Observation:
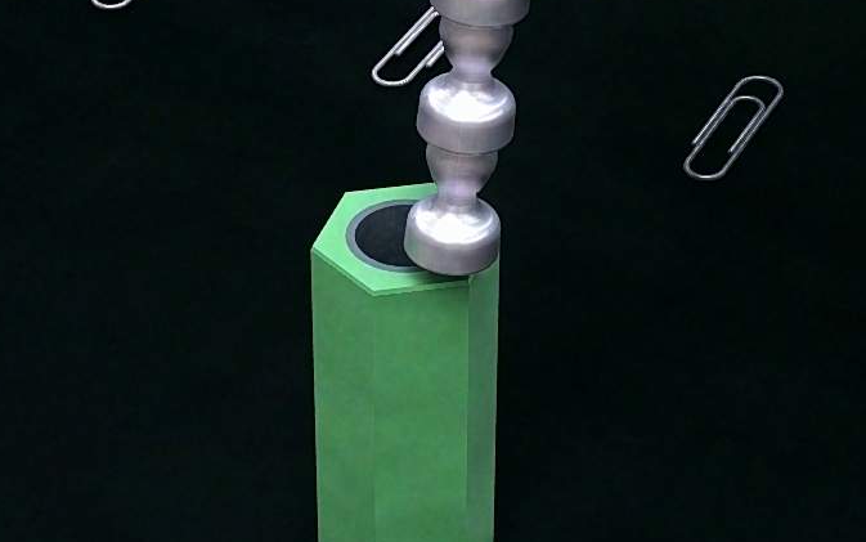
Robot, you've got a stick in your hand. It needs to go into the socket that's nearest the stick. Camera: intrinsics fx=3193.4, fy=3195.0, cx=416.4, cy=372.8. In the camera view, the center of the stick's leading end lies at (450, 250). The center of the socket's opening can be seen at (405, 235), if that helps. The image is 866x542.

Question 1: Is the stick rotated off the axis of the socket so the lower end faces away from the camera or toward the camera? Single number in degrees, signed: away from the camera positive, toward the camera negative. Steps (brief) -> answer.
If it were straight, the stick would be seen about 52° from end-on
It's seen about 57° from end-on
Its top leans 57 - 52 = 5° away from the camera, so its lower end points toward the camera
Answer: -5

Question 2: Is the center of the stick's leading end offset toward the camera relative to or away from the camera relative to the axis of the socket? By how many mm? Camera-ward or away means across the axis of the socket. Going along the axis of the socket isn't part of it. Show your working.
Lower end at (450, 250), socket at (405, 235)
Gap along the axis ≈ 2.5 mm
Pushed straight in, it lands at (450, 268)
Its miss has a component of 33.1 px toward the camera
Scale that way ≈ 5.38 px/mm
Offset = 33.1 / 5.38 = 6.2 mm
Answer: toward, 6.2 mm

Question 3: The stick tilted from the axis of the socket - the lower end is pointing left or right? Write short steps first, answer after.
Lower end at (450, 250)
20 mm back along its center line: (468, 98)
If it were straight, that would be at (452, 105)
The difference has a component of 16.2 px right
At about 9.19 px/mm, that's 16.2 / 9.19 = 1.8 mm
Its top leans asin(1.8 / 20) = 5° that way, so its lower end points left
Answer: left

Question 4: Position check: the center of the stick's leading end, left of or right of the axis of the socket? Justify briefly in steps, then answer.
Lower end at (450, 250), socket at (405, 235)
Gap along the axis ≈ 2.5 mm
Pushed straight in, it lands at (450, 268)
Its miss has a component of 45.1 px right
Scale that way ≈ 8.78 px/mm
Offset = 45.1 / 8.78 = 5.1 mm
Answer: right
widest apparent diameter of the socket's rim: 102 px
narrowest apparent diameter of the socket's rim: 62 px
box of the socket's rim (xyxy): [354, 204, 456, 266]
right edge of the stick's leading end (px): (498, 254)
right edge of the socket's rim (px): (456, 235)
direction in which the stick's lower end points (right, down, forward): [-0.09, 0.81, 0.58]
